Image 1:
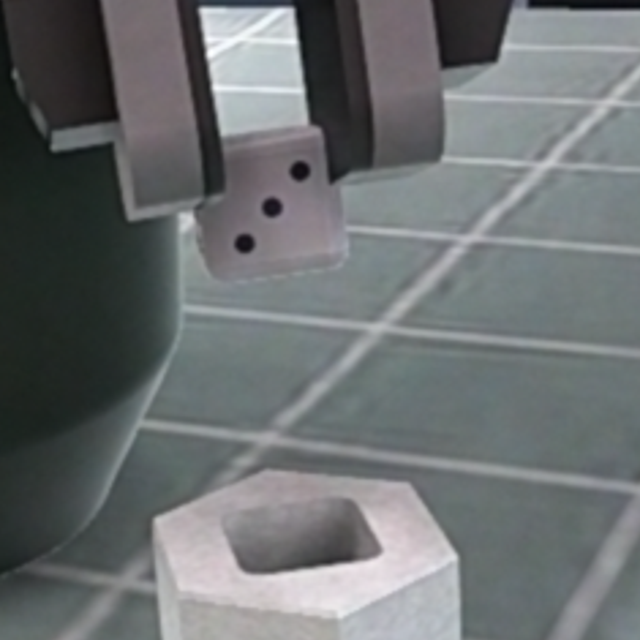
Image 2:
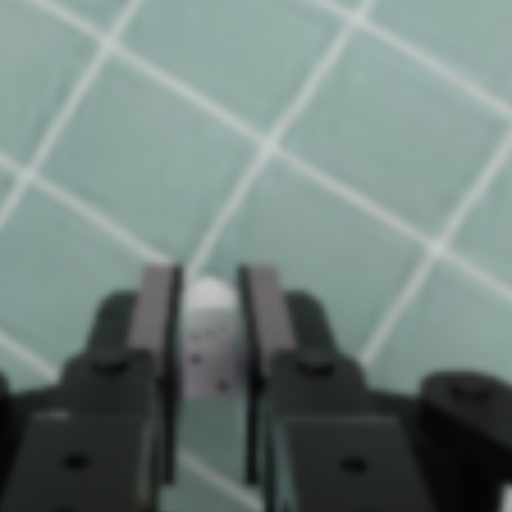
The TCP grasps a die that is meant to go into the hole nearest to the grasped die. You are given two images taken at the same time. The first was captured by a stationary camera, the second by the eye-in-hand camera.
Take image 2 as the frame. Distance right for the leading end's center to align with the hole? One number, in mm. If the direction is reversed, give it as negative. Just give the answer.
-0.4
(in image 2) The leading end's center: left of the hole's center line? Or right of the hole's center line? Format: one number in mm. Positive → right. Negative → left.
0.4
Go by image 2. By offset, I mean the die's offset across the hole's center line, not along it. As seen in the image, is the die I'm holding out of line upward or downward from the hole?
downward
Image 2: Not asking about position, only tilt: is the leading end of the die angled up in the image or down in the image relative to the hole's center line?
up
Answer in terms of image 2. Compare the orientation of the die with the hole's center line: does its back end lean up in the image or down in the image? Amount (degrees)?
14 deg down
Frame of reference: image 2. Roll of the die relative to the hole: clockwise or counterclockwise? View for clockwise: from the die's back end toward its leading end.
clockwise
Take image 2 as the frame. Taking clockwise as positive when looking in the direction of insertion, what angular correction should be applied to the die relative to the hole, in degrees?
-5°
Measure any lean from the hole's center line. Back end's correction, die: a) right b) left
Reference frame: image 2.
b
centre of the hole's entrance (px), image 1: [299, 534]
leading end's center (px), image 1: [274, 272]
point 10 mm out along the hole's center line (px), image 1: [292, 427]
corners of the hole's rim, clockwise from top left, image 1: [215, 512], [351, 493], [389, 558], [242, 578]
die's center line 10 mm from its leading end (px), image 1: [258, 149]
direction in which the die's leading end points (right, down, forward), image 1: [0.15, 0.98, 0.12]
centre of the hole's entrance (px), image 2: [210, 337]
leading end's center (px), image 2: [208, 352]
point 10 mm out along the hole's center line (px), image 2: [208, 340]
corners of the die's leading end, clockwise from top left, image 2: [179, 323], [239, 325], [237, 381], [178, 379]
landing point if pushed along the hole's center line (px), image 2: [212, 344]
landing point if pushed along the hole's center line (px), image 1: [290, 526]
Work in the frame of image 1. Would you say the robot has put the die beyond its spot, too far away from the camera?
Yes
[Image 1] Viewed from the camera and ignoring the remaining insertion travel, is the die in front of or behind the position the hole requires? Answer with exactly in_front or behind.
behind
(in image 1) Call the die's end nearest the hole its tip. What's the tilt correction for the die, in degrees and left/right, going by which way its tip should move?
4° left
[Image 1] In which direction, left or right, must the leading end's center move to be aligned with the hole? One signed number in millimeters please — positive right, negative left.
0.7
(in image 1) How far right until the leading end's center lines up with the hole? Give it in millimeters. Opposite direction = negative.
0.7
